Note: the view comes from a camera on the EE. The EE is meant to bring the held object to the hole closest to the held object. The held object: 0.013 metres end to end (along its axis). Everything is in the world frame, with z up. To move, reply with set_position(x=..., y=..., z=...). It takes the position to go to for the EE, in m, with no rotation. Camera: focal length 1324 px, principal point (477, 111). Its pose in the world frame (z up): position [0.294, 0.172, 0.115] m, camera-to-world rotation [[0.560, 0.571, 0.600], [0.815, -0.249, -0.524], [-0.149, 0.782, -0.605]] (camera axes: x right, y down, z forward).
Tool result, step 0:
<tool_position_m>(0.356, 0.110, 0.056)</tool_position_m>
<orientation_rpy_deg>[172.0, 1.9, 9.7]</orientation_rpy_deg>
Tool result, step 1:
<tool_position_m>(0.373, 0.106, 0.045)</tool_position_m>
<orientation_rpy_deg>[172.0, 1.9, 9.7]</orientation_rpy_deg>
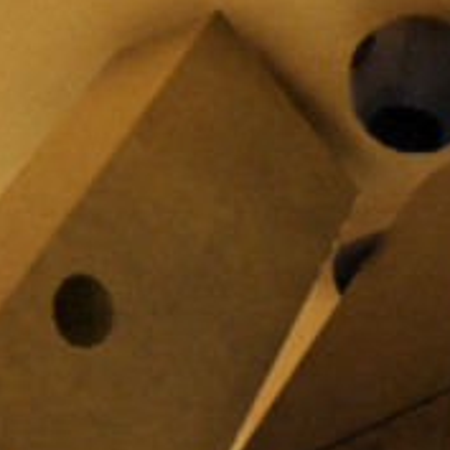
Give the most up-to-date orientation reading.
[172.0, 1.9, 9.7]
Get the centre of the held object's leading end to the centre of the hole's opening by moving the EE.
set_position(x=0.368, y=0.071, z=0.045)
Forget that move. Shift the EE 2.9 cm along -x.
set_position(x=0.344, y=0.106, z=0.045)
